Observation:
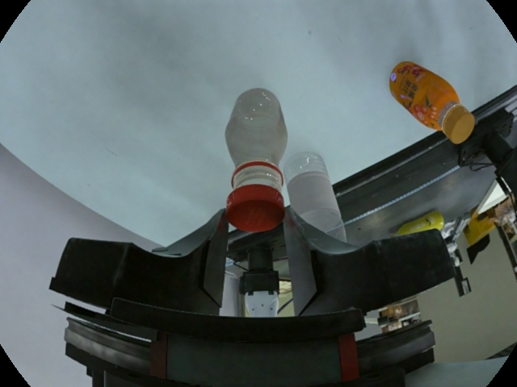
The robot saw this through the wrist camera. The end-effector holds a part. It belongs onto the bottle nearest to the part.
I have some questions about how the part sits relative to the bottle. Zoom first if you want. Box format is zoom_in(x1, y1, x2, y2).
zoom_in(200, 170, 300, 270)
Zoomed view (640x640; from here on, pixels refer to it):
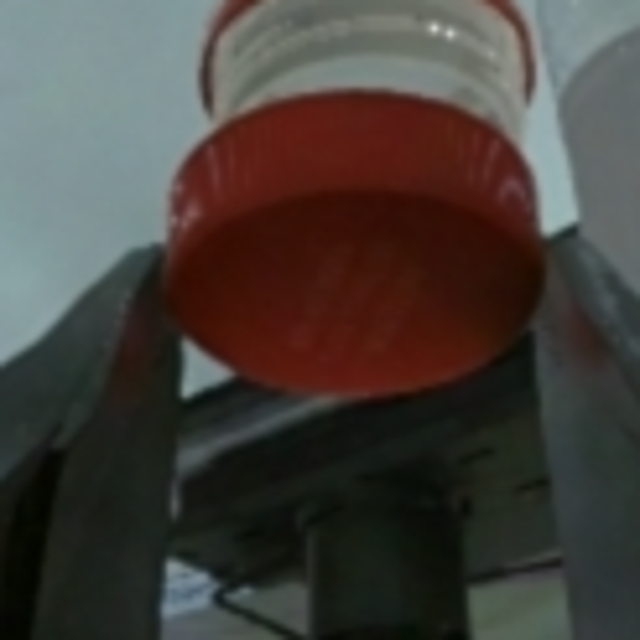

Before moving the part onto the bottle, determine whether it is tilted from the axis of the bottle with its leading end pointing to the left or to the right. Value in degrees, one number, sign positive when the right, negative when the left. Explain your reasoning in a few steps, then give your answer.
Leading end at (353, 214)
10 mm back along its center line: (355, 290)
If it were straight, that would be at (355, 291)
The difference has a component of 0.4 px to the right
At about 9.7 px/mm, that's 0.4 / 9.7 = 0.0 mm
Its tail end leans asin(0.0 / 10) = 0° that way
Answer: 0

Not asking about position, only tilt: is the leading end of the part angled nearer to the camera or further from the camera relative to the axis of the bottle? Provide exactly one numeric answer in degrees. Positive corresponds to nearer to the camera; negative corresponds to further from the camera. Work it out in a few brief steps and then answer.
Leading end at (353, 214)
10 mm back along its center line: (355, 290)
If it were straight, that would be at (355, 291)
The difference has a component of 0.9 px nearer to the camera
At about 5.34 px/mm, that's 0.9 / 5.34 = 0.2 mm
Its tail end leans asin(0.2 / 10) = 1° that way, so its leading end points further from the camera
Answer: -1

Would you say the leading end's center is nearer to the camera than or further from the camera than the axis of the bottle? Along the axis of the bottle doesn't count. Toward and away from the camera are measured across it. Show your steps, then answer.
Leading end at (353, 214), bottle at (370, 159)
Gap along the axis ≈ 9.6 mm
Pushed straight on, it lands at (351, 147)
Its miss has a component of 12.3 px nearer to the camera
Scale that way ≈ 5.62 px/mm
Offset = 12.3 / 5.62 = 2.2 mm
Answer: nearer

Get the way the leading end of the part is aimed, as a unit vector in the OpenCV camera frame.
[-0.03, -0.76, 0.65]

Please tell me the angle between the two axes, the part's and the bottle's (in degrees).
1°
